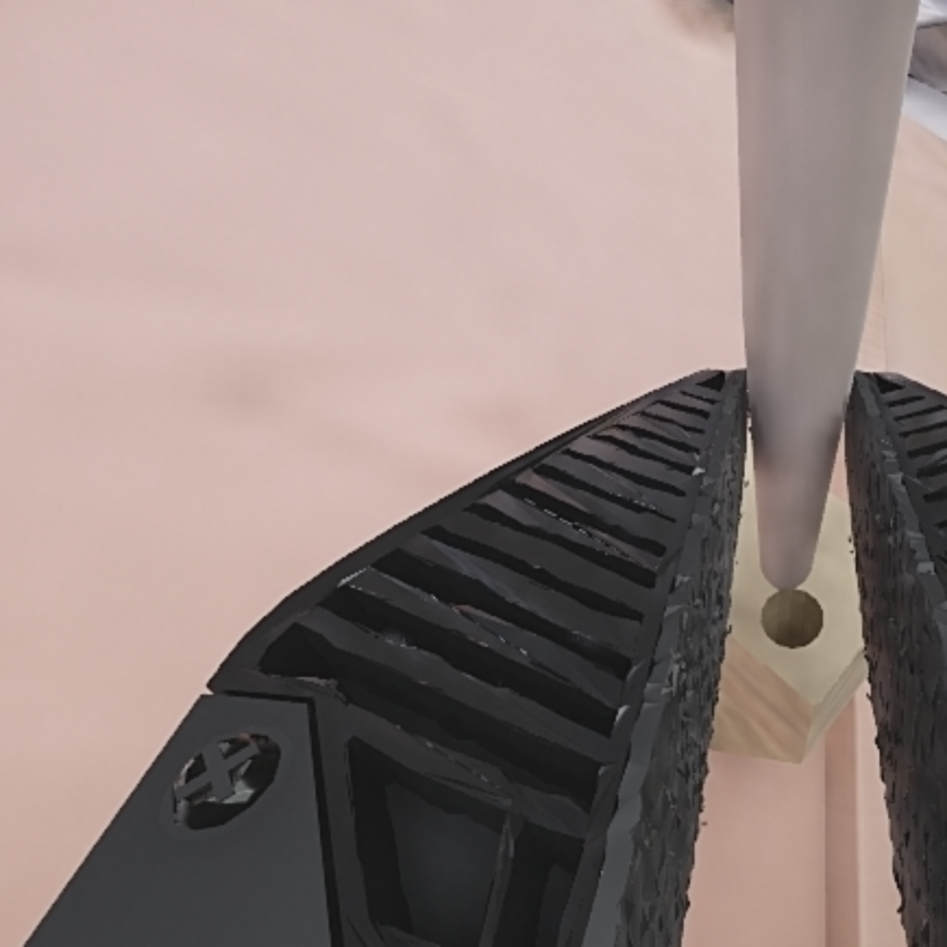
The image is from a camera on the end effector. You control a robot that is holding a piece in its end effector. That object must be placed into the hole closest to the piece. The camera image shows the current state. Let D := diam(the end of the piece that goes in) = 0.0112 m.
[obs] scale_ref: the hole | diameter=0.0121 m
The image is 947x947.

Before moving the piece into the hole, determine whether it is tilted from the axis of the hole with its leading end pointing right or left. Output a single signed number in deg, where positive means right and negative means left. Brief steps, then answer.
Leading end at (785,574)
50 mm back along its center line: (799,370)
If it were straight, that would be at (802,368)
The difference has a component of 2.2 px left
At about 8.91 px/mm, that's 2.2 / 8.91 = 0.2 mm
Its back end leans asin(0.2 / 50) = 0° that way
Final answer: 0
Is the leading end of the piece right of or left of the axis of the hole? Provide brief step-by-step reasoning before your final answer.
Leading end at (785,574), hole at (792,617)
Gap along the axis ≈ 13.7 mm
Pushed straight in, it lands at (782,607)
Its miss has a component of 10.5 px left
Scale that way ≈ 5.26 px/mm
Offset = 10.5 / 5.26 = 2.0 mm
Final answer: left
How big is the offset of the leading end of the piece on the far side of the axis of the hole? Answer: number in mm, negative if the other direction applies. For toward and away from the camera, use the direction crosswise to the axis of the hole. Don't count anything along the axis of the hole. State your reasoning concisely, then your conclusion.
Leading end at (785,574), hole at (792,617)
Gap along the axis ≈ 13.7 mm
Pushed straight in, it lands at (782,607)
Its miss has a component of 8.4 px away from the camera
Scale that way ≈ 4.93 px/mm
Offset = 8.4 / 4.93 = 1.7 mm
Final answer: 1.7
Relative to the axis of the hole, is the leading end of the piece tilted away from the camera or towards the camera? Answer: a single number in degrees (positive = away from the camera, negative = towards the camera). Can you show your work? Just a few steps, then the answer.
If it were straight, the piece would be seen about 27° from end-on
It's seen about 27° from end-on
Its back end leans 27 - 27 = 0°
Final answer: 0
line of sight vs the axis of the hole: 24°
